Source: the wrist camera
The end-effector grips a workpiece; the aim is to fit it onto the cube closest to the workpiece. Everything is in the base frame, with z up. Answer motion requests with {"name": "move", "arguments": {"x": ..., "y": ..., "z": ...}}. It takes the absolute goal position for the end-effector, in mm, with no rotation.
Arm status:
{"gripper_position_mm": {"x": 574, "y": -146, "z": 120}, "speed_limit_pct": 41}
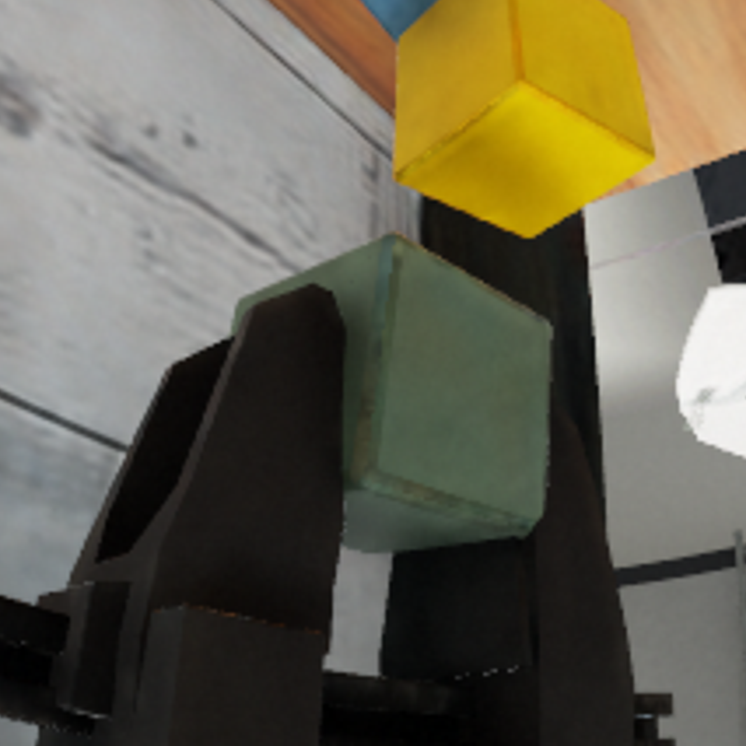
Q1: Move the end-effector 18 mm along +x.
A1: {"name": "move", "arguments": {"x": 592, "y": -146, "z": 120}}

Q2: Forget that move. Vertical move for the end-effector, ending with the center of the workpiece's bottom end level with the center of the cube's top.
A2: {"name": "move", "arguments": {"x": 574, "y": -146, "z": 98}}

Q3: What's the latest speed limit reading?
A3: 41%
